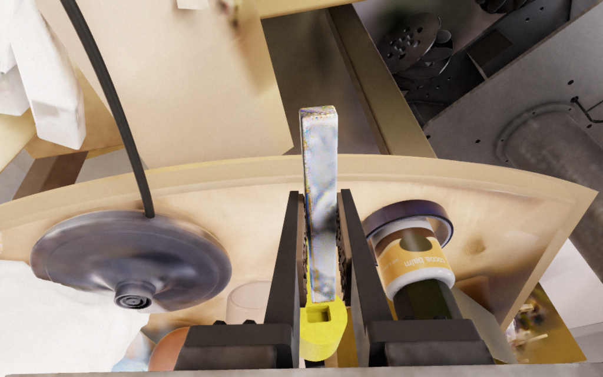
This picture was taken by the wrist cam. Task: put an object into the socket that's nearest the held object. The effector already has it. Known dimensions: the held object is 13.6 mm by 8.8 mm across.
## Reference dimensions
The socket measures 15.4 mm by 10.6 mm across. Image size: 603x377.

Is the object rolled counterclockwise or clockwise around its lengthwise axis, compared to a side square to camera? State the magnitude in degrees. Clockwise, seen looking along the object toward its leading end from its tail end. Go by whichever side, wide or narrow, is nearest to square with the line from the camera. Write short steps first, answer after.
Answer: Across its leading end, its midline runs from (311, 298) to (334, 295)
Square to the camera, that would run from (311, 296) to (334, 296)
So it's rolled about 7° counterclockwise
Answer: 7 deg counterclockwise
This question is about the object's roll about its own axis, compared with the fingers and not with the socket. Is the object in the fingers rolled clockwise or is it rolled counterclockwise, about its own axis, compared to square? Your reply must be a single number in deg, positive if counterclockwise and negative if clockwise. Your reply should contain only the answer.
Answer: 6
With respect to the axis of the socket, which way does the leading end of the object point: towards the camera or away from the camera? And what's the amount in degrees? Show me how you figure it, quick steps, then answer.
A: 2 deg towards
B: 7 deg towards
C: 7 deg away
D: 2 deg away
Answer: If it were straight, the object would be seen about 26° from end-on
It's seen about 33° from end-on
Its tail end leans 33 - 26 = 7° away from the camera, so its leading end points towards the camera
Answer: B
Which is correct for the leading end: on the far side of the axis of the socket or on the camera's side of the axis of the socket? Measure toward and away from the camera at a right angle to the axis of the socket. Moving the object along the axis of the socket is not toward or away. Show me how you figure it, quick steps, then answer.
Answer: Leading end at (322, 296), socket at (318, 314)
Gap along the axis ≈ 27.8 mm
Pushed straight in, it lands at (318, 316)
Its miss has a component of 2.3 px towards the camera
Scale that way ≈ 1.52 px/mm
Offset = 2.3 / 1.52 = 1.5 mm
Answer: camera's side
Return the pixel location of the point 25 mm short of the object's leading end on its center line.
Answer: (322, 269)
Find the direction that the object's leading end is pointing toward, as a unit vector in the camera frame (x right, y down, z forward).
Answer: [0.05, 0.77, 0.63]
